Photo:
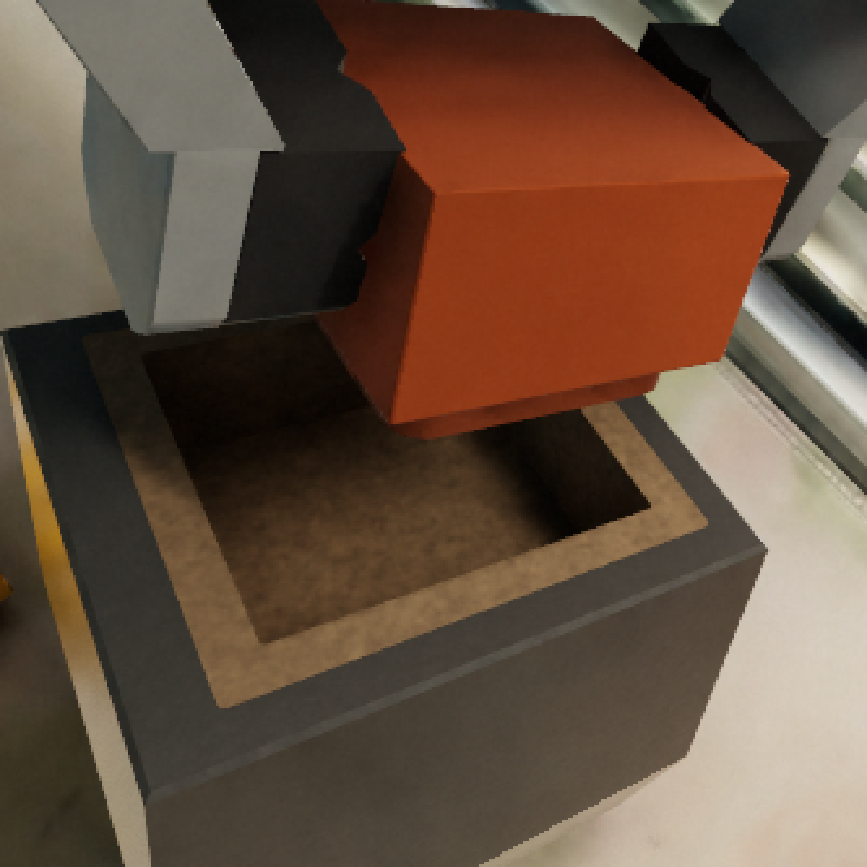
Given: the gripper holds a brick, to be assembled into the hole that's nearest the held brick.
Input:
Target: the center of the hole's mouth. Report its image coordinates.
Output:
[397, 431]
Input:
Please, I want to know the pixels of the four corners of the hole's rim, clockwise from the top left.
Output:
[139, 354], [488, 287], [653, 507], [260, 646]
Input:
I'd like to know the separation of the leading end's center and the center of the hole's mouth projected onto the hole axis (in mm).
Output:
13.3 mm
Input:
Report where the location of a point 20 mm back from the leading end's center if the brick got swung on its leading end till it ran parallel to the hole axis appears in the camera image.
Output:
[501, 138]
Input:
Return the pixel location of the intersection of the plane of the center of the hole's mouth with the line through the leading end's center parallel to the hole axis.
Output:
[460, 432]
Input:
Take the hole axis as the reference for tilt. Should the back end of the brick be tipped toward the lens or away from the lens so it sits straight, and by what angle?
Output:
Toward the lens, 5°
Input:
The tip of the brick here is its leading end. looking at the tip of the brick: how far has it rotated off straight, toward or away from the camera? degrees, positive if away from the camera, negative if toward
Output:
-5°
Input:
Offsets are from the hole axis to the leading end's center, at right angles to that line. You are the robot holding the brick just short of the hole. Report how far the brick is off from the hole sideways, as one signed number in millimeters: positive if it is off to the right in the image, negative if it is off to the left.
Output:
+5.8 mm
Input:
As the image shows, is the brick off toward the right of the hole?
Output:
Yes
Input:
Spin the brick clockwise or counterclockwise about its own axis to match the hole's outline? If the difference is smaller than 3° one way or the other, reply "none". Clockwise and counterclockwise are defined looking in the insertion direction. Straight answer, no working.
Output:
none
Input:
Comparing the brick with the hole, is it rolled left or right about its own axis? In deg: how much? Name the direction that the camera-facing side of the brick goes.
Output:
Right, 1°
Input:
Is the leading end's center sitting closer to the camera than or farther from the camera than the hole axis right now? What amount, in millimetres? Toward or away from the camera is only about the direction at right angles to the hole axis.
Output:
Farther, 0.5 mm
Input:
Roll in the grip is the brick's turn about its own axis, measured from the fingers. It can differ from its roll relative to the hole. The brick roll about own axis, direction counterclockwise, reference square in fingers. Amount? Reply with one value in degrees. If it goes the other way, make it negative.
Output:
0
